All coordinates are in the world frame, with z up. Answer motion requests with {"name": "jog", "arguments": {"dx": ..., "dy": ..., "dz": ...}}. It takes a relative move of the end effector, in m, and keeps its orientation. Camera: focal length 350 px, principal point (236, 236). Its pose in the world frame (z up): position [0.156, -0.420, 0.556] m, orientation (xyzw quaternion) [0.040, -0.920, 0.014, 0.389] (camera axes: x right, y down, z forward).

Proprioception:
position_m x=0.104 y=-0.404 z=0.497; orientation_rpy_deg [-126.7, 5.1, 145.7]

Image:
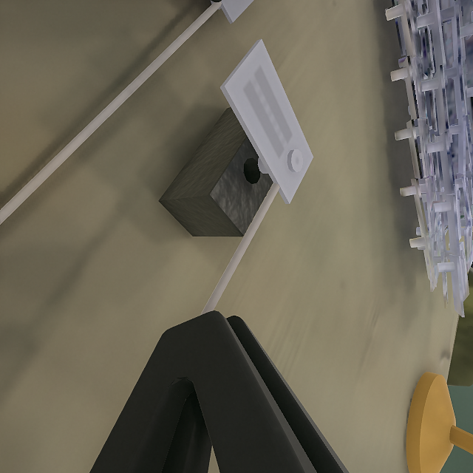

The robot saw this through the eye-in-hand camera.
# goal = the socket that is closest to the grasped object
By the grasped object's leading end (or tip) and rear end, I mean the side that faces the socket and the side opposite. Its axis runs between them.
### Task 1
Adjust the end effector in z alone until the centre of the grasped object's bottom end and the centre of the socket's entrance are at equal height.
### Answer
{"name": "jog", "arguments": {"dx": 0.000, "dy": 0.000, "dz": -0.003}}

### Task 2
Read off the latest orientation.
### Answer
[-126.7, 5.1, 145.7]
